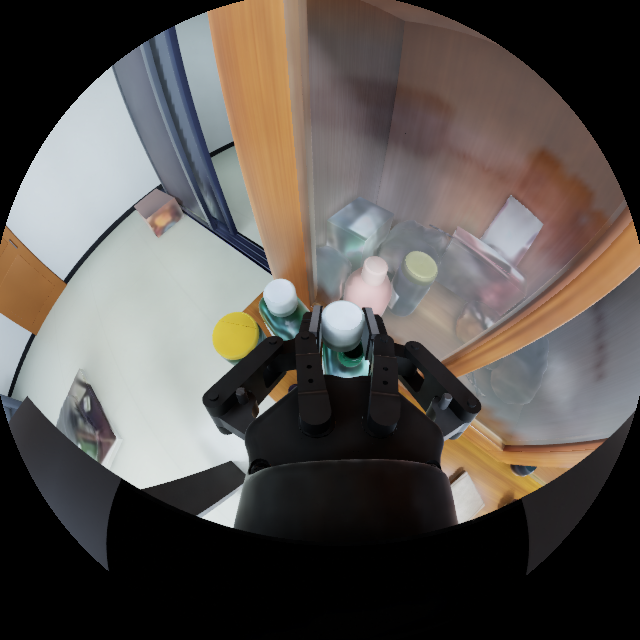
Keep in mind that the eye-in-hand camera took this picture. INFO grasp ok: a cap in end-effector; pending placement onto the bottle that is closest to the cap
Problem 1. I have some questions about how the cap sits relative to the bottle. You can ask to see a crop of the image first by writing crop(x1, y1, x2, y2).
crop(290, 270, 390, 370)
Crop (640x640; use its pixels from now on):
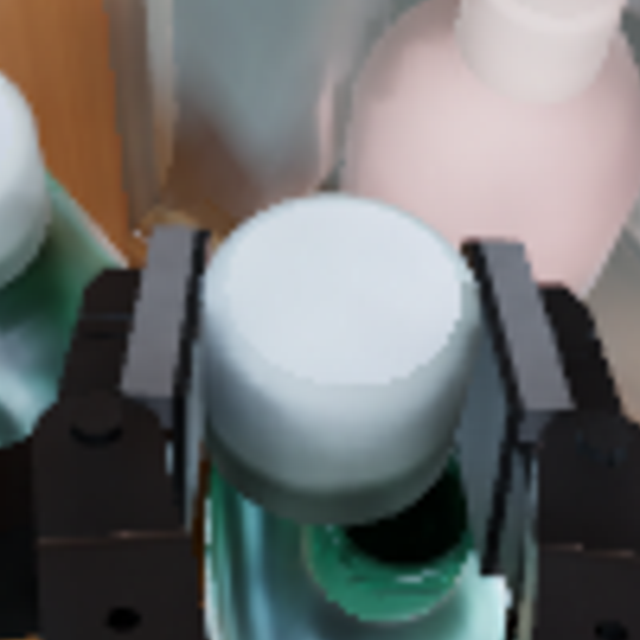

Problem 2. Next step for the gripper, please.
Tilt the cap's top 3.5° right and 11.9° to the near side, pivoting on its leading end. Move the cap 12 mm right. Then guide it straight on.
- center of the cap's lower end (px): (328, 413)
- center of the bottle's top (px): (403, 499)
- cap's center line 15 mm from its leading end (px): (337, 339)
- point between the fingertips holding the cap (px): (334, 329)
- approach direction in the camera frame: [0.01, 0.42, 0.91]
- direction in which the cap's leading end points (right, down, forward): [0.00, 0.60, 0.80]
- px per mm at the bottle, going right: 7.7

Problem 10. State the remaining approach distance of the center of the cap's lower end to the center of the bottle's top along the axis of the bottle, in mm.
Unclear from this far: about 8 to 28 mm. A closer look would settle it.
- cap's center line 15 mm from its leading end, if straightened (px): (338, 364)
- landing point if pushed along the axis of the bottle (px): (318, 459)
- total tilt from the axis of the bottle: 12.5°
